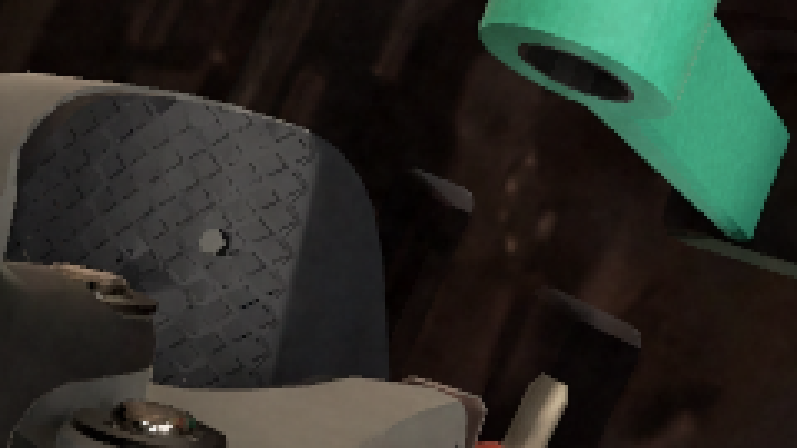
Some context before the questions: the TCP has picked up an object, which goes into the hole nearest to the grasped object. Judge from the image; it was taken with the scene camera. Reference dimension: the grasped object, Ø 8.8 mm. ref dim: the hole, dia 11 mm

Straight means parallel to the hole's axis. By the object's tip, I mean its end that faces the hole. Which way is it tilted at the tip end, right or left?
left
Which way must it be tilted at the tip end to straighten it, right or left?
right
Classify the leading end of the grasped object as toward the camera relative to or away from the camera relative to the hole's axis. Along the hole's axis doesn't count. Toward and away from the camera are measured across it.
away
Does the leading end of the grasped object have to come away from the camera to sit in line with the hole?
no
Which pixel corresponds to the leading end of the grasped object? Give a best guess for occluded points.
[445, 387]
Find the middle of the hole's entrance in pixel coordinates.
[575, 73]
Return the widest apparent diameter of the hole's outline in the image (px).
114 px
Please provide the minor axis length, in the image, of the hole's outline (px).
29 px
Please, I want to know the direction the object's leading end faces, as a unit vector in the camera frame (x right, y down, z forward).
[0.30, -0.95, 0.04]
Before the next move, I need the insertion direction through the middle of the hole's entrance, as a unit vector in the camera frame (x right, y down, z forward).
[0.36, -0.92, 0.13]
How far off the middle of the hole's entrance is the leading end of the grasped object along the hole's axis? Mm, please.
34 mm
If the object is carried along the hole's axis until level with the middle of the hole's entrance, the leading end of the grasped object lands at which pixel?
[571, 79]
